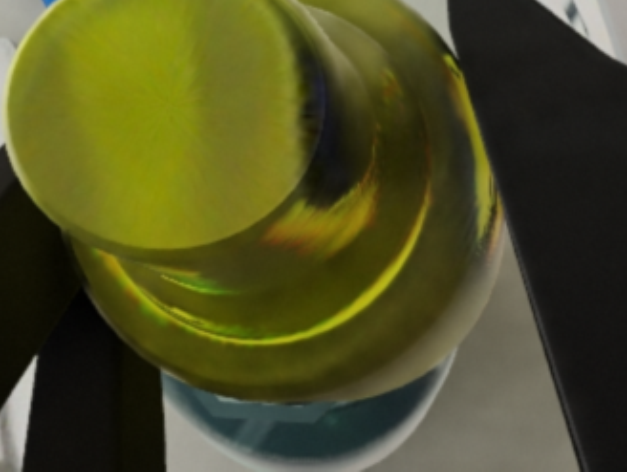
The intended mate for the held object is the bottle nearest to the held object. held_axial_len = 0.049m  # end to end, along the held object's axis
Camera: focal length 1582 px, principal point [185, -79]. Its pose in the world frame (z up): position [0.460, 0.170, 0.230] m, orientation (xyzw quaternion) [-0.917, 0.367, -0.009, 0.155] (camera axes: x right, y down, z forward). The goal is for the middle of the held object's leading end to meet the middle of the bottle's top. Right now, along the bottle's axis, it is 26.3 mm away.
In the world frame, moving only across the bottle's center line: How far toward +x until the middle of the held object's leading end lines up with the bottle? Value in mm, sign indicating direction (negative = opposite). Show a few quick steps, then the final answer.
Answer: Move to the right ≈ -5.2 mm, along [0.73, -0.68, 0.00]
Move toward the bottom of the picture ≈ 5.0 mm, along [-0.68, -0.73, 0.00]
x: -5.2 × 0.73 + 5.0 × -0.68 = -7.2 mm
So: -7.2
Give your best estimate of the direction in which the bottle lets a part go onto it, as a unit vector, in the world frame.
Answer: [0.00, 0.00, -1.00]
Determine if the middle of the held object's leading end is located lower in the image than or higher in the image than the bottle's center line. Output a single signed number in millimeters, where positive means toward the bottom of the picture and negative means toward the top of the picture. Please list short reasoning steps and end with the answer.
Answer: Lower end at [320, 208], bottle at [269, 296]
Gap along the axis ≈ 26.3 mm
Pushed straight on, it lands at [324, 241]
Its miss has a component of 54.5 px toward the top of the picture
Scale that way ≈ 10.94 px/mm
Offset = 54.5 / 10.94 = 5.0 mm
So: -5.0
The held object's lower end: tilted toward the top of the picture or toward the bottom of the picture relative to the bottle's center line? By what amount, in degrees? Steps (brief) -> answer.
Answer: Lower end at [320, 208]
30 mm back along its center line: [241, 158]
If it were straight, that would be at [312, 149]
The difference has a component of 7.5 px toward the bottom of the picture
At about 16.69 px/mm, that's 7.5 / 16.69 = 0.4 mm
Its tail end leans asin(0.4 / 30) = 1° that way, so its lower end points toward the top of the picture
So: 1 degree up
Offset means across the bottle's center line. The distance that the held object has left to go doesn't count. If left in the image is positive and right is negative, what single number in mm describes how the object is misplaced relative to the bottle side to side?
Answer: -5.2 mm
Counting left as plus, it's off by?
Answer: -5.2 mm
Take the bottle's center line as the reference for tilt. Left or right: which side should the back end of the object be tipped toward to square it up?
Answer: Right
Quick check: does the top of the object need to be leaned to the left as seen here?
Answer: No.
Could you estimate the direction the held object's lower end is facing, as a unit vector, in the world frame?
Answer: [0.11, -0.09, -0.99]
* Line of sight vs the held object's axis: 11 degrees
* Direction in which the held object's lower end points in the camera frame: [0.24, 0.27, 0.93]
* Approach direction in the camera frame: [0.10, 0.29, 0.95]
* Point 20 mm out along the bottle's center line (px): [258, 280]
